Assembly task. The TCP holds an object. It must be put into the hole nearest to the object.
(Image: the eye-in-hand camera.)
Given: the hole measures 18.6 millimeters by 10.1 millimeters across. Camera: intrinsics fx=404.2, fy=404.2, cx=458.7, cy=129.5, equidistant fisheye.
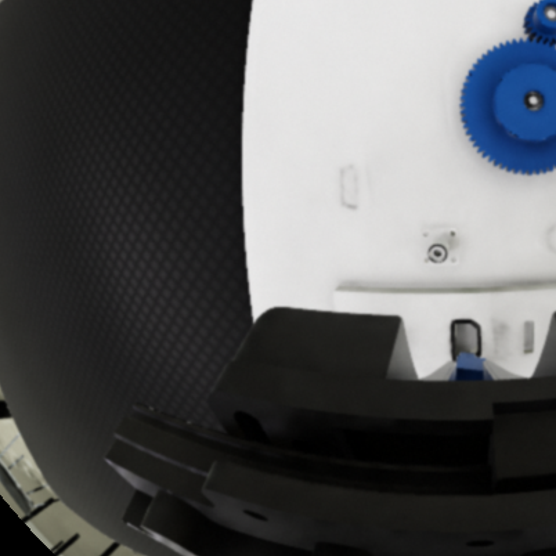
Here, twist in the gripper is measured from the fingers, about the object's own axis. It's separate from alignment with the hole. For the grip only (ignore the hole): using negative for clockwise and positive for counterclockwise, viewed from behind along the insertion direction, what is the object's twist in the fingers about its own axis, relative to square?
-8°
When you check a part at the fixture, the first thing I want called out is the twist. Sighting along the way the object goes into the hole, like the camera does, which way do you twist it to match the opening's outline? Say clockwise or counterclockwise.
counterclockwise
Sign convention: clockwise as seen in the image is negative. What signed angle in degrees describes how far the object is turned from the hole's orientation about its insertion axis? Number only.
-9
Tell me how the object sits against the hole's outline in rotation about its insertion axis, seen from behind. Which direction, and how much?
Clockwise, 9 degrees
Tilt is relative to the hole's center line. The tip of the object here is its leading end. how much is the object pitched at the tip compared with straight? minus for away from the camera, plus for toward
-8°
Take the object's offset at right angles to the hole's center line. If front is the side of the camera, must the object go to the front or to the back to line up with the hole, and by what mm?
To the front, 6.9 mm.
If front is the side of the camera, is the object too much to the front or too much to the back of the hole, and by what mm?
Too much to the back, 6.9 mm.
